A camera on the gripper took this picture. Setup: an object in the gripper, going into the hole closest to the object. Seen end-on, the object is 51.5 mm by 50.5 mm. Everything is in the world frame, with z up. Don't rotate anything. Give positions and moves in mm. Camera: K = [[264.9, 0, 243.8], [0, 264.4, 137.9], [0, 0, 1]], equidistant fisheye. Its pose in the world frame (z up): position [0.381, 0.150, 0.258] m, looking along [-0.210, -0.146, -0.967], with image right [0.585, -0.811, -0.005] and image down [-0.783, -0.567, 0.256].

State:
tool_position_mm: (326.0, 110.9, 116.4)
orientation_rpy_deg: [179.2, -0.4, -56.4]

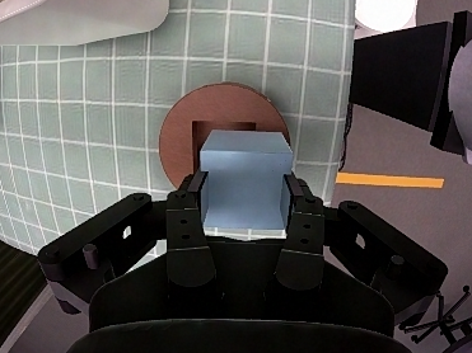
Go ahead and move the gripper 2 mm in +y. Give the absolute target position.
(326.0, 112.9, 116.4)

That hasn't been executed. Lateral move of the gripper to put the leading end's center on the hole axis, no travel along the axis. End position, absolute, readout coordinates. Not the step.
(313.0, 125.5, 116.4)

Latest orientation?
[179.2, -0.4, -56.4]
